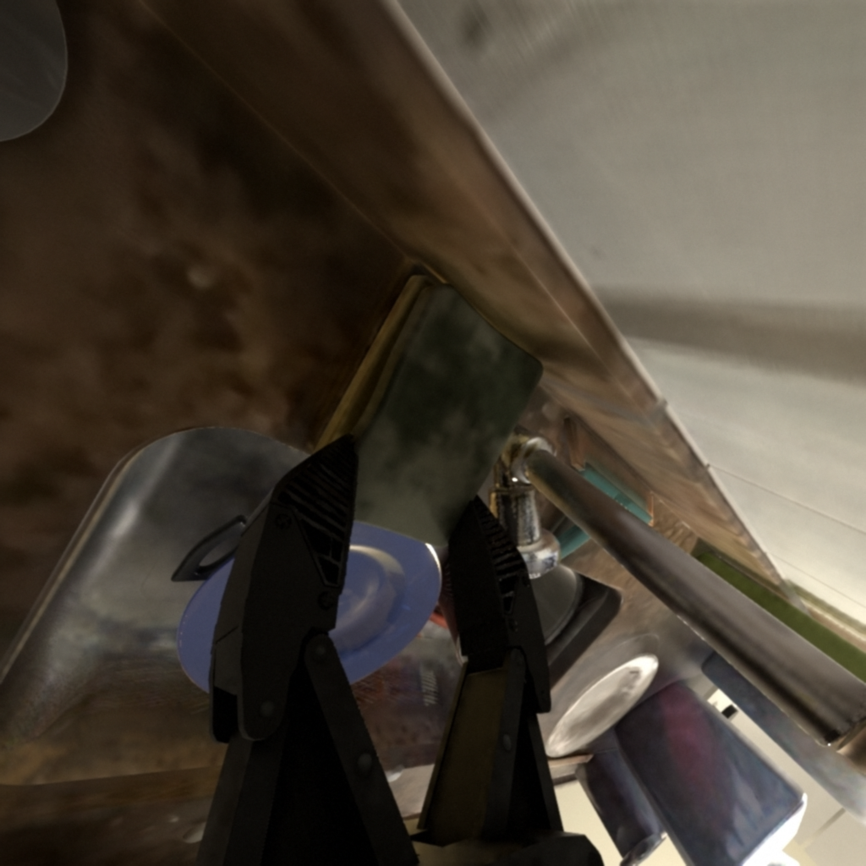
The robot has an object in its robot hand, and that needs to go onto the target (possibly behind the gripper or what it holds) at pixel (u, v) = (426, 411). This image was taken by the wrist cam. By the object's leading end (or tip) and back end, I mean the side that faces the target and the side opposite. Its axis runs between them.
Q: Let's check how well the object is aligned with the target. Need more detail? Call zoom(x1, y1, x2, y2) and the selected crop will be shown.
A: zoom(240, 190, 640, 590)
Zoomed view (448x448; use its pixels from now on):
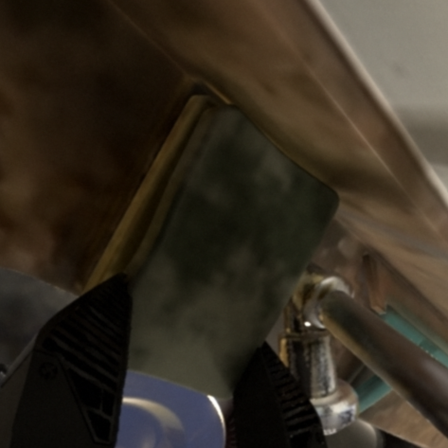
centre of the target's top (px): (208, 248)
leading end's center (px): (210, 260)
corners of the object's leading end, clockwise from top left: (205, 106), (316, 192), (214, 378), (84, 340)
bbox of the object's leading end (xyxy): [84, 106, 316, 378]
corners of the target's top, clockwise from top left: (205, 91), (323, 187), (211, 359), (78, 317)
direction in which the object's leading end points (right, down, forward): [-0.43, -0.29, 0.86]
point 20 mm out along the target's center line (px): (225, 264)
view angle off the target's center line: 30°
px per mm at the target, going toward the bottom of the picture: 2.0
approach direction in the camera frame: [-0.38, -0.40, 0.84]
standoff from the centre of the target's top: 11 mm
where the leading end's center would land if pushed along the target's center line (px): (201, 251)
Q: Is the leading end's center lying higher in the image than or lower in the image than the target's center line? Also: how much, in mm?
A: lower, 1 mm
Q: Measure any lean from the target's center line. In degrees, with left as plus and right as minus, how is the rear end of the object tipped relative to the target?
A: -3°
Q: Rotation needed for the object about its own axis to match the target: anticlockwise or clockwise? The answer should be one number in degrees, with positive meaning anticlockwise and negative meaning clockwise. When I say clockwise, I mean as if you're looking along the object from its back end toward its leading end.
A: 0
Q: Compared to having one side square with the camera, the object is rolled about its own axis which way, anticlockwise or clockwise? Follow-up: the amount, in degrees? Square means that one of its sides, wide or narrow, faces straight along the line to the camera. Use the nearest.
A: anticlockwise, 5°
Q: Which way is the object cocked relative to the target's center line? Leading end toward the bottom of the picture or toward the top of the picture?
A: down
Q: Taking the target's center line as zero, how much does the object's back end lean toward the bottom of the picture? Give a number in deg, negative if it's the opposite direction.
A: -6
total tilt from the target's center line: 7°
